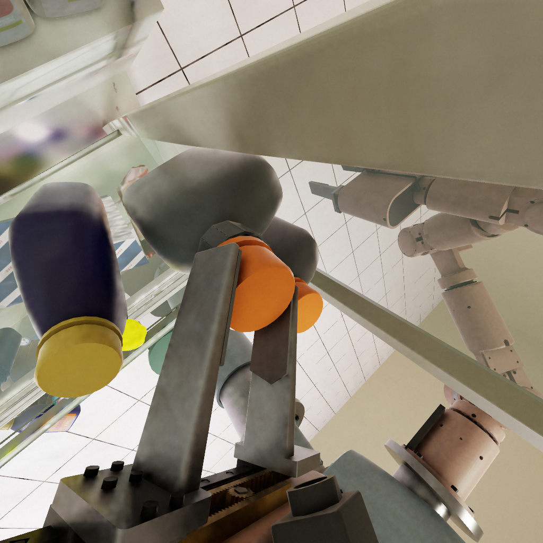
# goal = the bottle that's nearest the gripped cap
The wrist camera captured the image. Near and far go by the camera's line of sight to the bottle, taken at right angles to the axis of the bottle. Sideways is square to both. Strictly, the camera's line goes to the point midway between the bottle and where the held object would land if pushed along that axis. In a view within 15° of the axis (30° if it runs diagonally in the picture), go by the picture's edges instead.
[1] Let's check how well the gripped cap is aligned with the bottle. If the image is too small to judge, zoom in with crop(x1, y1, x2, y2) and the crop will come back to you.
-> crop(110, 190, 270, 350)
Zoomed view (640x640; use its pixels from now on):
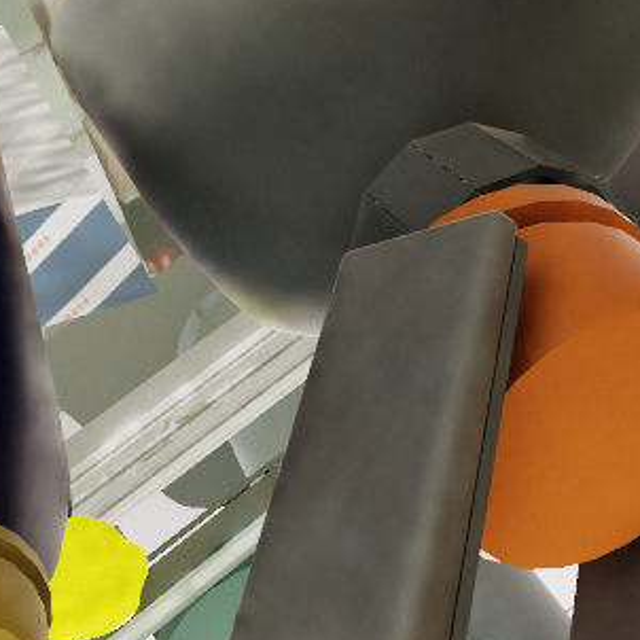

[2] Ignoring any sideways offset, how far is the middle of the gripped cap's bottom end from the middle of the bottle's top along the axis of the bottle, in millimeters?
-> 5 mm

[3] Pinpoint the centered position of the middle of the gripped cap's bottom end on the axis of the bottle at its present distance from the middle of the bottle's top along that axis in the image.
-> [550, 309]

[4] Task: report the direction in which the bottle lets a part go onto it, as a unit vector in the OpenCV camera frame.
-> [-0.54, -0.40, 0.74]

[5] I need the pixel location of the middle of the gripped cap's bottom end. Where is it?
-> [511, 328]

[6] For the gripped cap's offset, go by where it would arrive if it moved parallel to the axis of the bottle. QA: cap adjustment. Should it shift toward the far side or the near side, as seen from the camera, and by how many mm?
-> Far side, 3 mm

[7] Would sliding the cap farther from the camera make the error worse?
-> No

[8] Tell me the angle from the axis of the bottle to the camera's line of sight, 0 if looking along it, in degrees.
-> 36.1

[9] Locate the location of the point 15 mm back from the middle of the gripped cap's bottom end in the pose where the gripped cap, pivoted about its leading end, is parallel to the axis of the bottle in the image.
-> [561, 373]

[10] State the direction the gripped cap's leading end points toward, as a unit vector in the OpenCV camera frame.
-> [-0.53, -0.52, 0.67]

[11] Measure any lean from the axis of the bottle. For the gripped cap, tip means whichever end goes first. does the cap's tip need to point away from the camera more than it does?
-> yes

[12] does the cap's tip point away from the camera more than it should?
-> no

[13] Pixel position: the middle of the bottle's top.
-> [534, 295]

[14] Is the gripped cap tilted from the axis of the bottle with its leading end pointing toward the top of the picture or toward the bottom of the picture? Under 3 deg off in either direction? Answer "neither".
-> up

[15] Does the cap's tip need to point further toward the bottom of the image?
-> Yes
